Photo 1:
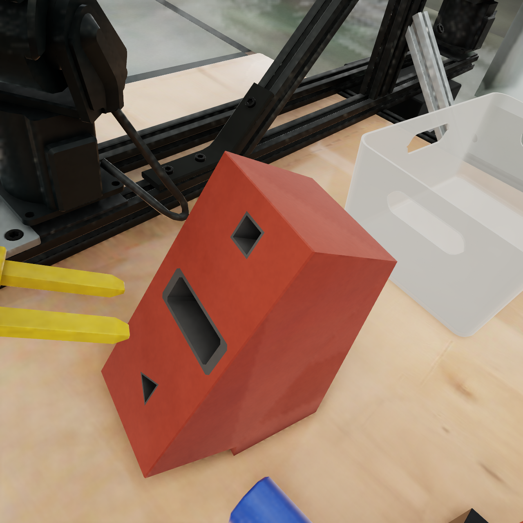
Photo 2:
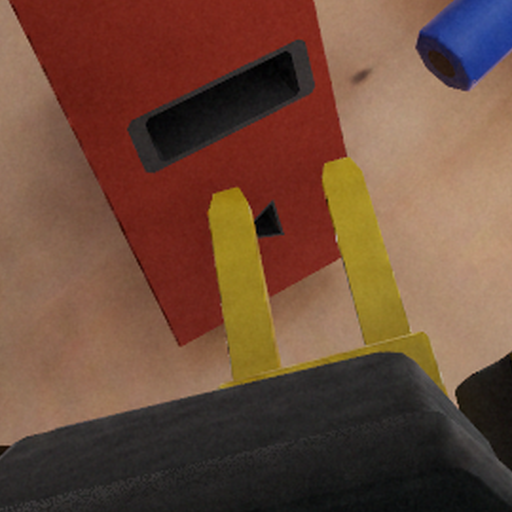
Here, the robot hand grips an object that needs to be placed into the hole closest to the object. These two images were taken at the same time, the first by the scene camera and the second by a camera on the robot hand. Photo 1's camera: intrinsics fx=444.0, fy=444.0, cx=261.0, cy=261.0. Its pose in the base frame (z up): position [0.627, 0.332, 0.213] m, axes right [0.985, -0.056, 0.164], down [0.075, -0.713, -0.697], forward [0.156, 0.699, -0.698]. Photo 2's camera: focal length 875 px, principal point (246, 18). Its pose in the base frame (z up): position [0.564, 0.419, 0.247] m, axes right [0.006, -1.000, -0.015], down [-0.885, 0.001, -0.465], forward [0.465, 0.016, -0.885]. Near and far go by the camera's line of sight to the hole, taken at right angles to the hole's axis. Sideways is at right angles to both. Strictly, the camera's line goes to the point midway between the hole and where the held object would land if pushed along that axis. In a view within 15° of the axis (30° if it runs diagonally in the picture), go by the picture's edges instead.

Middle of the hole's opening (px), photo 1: (192, 319)
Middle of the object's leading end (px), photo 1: (126, 308)
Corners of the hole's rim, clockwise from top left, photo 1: (180, 274), (221, 342), (204, 366), (166, 299)
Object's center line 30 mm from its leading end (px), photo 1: (10, 296)
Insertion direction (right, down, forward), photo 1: [0.68, 0.05, 0.73]
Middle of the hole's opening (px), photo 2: (225, 106)
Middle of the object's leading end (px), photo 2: (281, 176)
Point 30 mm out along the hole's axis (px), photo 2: (297, 208)
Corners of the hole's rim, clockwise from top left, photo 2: (143, 120), (289, 48), (300, 93), (161, 164)
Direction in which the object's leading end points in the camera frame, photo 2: [-0.16, -0.70, 0.70]
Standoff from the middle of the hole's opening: 27.3 mm
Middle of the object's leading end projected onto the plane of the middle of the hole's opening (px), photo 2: (216, 85)
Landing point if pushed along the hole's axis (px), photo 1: (199, 306)
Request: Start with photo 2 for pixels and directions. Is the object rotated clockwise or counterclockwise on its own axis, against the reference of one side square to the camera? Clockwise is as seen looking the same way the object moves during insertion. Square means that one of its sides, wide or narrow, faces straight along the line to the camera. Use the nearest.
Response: Counterclockwise
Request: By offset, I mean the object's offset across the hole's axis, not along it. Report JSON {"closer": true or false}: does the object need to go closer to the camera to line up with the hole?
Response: {"closer": false}
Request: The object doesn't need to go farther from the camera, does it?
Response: Yes, it does.
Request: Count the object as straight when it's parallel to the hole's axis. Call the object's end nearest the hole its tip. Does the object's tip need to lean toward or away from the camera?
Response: It needs to lean away from the camera.
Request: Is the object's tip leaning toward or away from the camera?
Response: It's leaning toward the camera.
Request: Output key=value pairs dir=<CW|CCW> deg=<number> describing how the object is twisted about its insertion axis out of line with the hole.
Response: dir=CCW deg=3
